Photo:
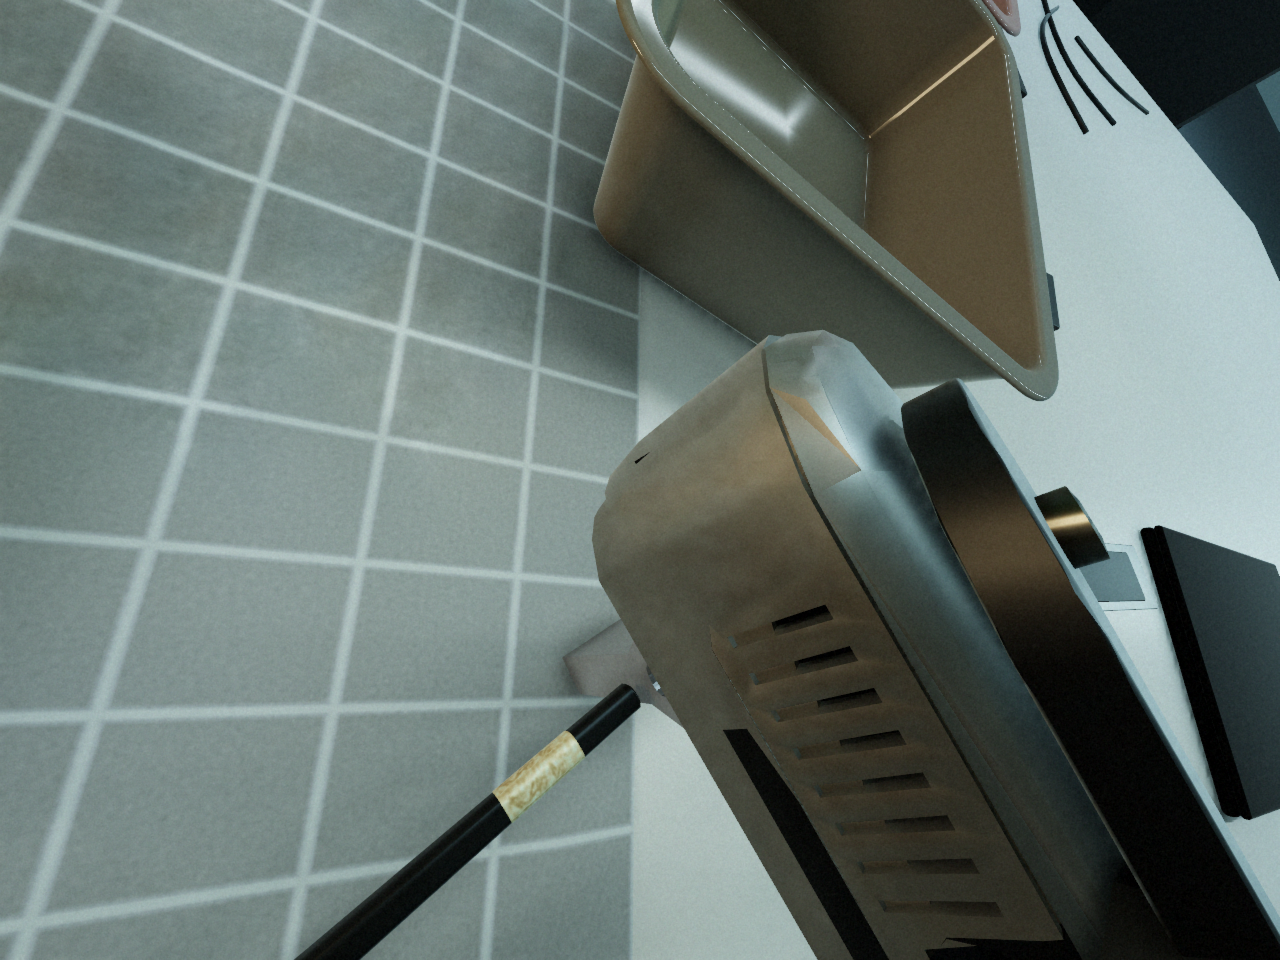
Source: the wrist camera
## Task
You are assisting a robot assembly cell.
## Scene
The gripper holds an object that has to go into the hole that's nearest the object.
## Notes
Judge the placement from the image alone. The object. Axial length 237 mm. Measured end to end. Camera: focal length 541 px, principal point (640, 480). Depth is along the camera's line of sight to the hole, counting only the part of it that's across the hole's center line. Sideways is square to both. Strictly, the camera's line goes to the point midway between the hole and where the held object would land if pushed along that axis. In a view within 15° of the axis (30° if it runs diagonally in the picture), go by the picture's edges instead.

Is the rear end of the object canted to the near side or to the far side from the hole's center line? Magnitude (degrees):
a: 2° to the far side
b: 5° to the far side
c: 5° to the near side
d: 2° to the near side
b
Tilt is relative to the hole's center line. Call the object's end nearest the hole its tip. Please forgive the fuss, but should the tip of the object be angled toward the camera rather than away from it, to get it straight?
No
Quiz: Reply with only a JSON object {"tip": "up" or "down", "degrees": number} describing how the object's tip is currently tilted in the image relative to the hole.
{"tip": "up", "degrees": 3}
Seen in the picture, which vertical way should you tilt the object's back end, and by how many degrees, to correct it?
Up, 3°
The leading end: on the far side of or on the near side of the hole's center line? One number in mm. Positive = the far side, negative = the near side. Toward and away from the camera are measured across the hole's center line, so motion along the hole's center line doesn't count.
9.1
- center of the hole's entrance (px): (660, 680)
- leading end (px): (632, 693)
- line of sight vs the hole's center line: 64°
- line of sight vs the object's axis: 72°
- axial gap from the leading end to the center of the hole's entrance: 4.3 mm
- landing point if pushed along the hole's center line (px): (644, 684)
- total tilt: 6°
